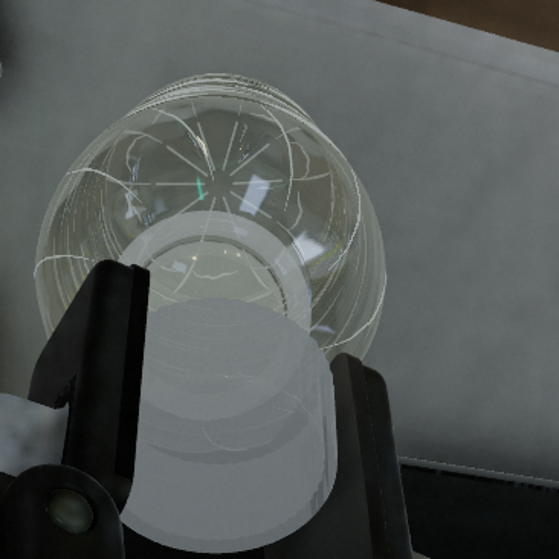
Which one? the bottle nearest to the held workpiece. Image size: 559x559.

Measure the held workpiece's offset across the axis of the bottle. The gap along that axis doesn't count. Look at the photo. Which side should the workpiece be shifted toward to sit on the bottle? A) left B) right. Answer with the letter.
A
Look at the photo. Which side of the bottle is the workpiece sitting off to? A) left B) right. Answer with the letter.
B
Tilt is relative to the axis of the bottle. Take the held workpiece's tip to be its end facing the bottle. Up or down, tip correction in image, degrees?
Down 28°
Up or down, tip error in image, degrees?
Up 28°
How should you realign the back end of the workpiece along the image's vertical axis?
Tilt it up
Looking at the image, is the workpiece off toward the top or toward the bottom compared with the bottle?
It's off toward the bottom of the image.
